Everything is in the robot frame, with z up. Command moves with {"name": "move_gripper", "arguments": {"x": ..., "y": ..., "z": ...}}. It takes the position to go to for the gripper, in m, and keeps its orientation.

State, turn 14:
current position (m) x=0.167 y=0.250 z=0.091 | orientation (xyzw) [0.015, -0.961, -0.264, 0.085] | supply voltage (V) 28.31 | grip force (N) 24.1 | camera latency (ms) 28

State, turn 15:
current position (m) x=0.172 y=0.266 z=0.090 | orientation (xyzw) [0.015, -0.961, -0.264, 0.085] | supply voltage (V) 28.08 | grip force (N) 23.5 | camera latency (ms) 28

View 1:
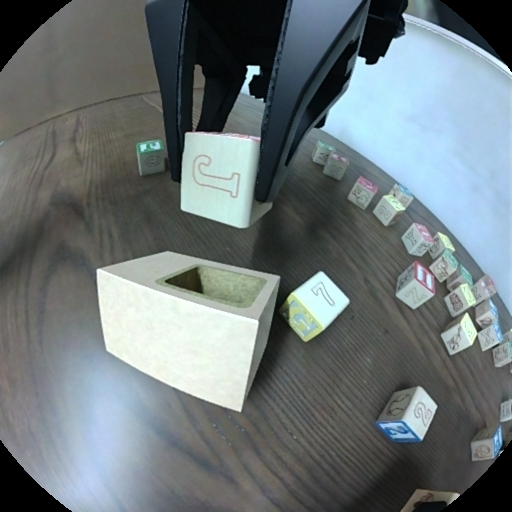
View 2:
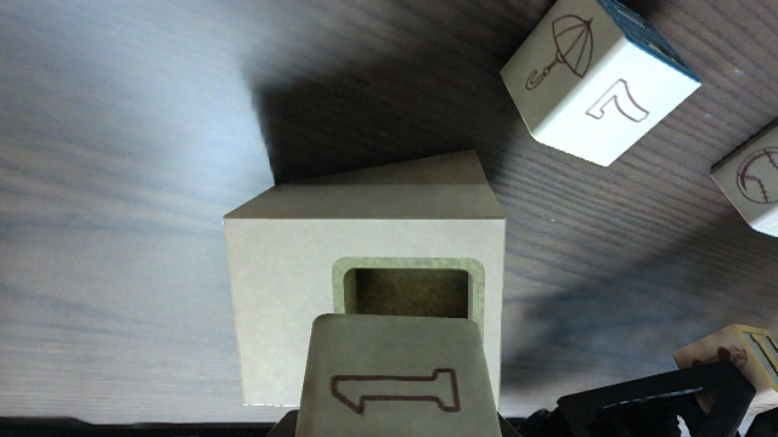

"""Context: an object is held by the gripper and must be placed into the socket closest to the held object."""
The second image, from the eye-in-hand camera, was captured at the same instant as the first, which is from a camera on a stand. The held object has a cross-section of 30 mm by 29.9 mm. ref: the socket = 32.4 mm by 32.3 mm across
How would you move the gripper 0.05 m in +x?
{"name": "move_gripper", "arguments": {"x": 0.222, "y": 0.266, "z": 0.090}}

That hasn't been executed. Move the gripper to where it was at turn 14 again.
{"name": "move_gripper", "arguments": {"x": 0.167, "y": 0.250, "z": 0.091}}
